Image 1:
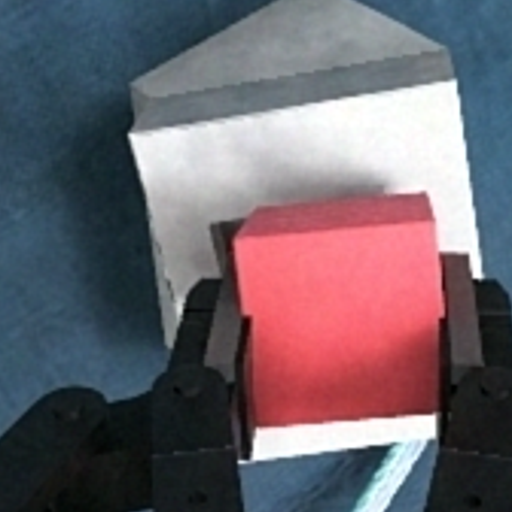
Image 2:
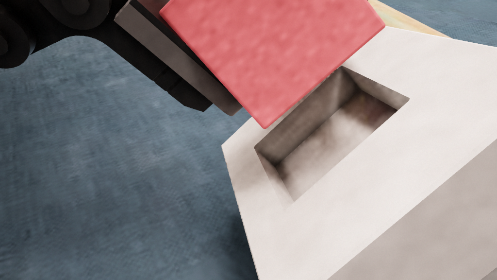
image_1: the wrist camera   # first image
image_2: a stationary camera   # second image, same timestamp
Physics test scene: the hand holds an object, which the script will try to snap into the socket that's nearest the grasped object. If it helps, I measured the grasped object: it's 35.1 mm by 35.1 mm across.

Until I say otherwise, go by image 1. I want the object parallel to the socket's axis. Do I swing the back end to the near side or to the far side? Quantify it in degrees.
13° to the far side

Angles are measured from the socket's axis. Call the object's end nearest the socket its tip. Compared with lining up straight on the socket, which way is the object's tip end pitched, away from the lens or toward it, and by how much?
Away from the lens, 13°

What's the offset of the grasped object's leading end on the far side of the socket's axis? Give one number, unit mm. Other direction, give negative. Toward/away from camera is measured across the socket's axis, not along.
-7.2

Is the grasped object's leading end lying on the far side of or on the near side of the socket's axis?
Near side

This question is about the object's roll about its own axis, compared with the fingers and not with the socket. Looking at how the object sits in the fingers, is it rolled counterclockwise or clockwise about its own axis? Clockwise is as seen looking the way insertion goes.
Counterclockwise

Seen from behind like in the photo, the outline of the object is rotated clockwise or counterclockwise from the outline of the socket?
clockwise

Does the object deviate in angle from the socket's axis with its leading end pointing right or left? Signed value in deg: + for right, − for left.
1
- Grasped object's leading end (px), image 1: (349, 283)
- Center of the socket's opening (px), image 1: (312, 290)
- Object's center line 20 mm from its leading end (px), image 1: (346, 306)
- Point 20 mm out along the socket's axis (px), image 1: (307, 333)
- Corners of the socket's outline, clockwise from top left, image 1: (208, 223), (385, 196), (412, 353), (245, 376)
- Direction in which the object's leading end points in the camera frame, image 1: [0.04, -0.22, 0.97]
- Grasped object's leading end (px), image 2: (312, 73)
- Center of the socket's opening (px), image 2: (316, 127)
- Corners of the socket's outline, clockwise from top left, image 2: (253, 147), (341, 65), (411, 98), (284, 210)
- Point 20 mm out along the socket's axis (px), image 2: (269, 75)
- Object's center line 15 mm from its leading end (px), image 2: (276, 29)
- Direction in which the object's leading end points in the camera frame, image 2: [0.67, 0.72, 0.19]
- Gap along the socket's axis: 10.4 mm
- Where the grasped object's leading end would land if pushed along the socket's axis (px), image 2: (334, 99)
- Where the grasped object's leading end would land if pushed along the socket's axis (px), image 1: (350, 262)
